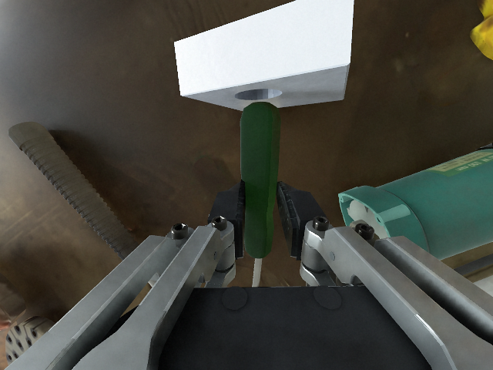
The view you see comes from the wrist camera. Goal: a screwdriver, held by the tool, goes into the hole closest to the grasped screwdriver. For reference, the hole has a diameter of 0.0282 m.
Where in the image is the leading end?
(261, 103)
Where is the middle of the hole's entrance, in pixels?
(257, 95)
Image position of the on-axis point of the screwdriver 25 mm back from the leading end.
(259, 146)
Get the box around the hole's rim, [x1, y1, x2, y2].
[233, 88, 282, 100]
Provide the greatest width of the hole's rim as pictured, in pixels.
48 px
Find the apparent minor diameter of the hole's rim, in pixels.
11 px
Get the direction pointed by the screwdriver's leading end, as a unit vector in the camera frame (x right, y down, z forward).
[0.03, -0.98, -0.18]
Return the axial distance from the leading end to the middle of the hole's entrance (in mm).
4.8 mm
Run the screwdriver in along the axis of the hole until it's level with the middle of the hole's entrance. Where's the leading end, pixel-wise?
(261, 95)
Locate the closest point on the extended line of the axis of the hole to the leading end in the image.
(258, 103)
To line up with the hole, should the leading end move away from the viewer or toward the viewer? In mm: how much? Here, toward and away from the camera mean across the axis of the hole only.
Can't tell exactly from this view: somewhere between 5.0 mm toward and 7.0 mm away. I'd look again from closer, or from another side.
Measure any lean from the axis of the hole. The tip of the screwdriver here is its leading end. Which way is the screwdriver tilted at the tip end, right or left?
Right
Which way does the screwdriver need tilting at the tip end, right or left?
Left
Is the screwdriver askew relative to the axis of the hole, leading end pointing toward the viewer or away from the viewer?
Away
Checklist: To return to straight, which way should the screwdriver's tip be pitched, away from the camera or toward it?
The tip should be pitched 3° toward the camera.
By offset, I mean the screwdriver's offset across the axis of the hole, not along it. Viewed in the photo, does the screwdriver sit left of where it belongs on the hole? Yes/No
No
